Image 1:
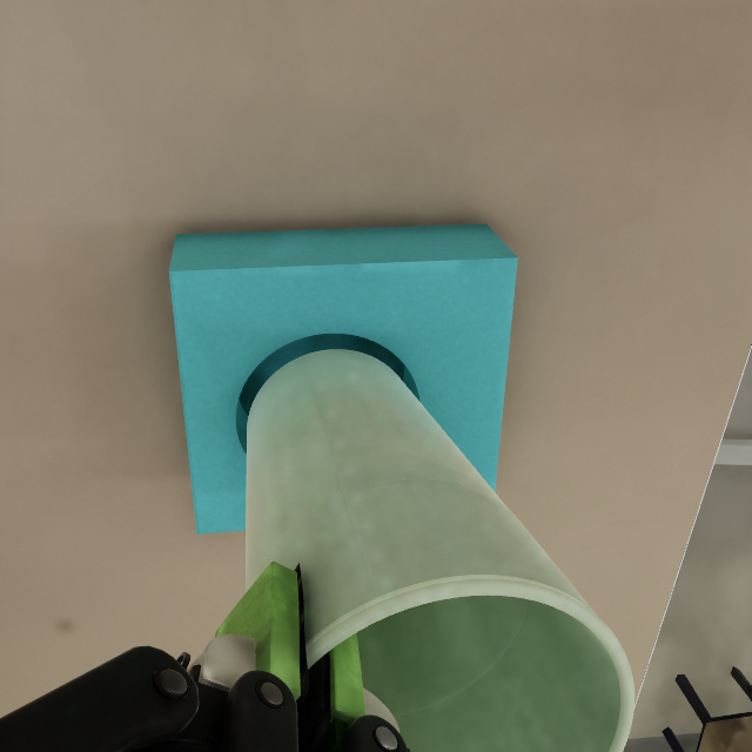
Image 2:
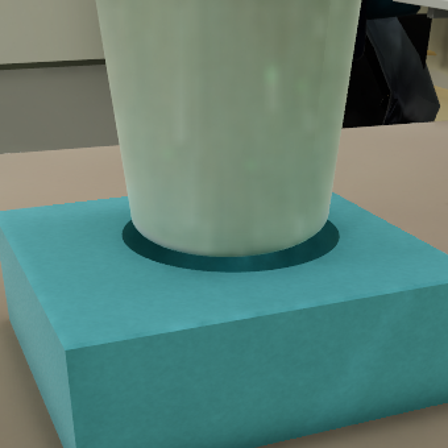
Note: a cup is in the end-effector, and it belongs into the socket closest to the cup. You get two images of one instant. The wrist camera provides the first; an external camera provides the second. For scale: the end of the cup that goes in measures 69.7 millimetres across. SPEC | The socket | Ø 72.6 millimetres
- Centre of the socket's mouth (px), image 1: (329, 417)
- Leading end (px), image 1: (330, 425)
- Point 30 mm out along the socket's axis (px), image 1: (338, 459)
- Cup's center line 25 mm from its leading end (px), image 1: (342, 456)
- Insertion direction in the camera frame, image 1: [-0.16, -0.46, 0.88]
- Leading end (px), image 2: (229, 217)
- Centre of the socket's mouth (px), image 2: (230, 231)
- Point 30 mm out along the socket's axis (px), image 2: (231, 138)
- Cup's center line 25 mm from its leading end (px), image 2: (229, 140)
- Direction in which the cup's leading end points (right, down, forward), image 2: [0.03, 0.79, 0.61]
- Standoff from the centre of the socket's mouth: 0.005 m
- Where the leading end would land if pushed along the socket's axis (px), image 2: (229, 230)
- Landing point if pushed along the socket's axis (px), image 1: (329, 419)
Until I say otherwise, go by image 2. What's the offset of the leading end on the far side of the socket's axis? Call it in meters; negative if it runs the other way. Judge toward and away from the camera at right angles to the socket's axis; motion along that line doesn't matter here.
+0.001
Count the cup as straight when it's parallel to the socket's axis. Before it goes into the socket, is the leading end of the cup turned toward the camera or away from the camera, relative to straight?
away
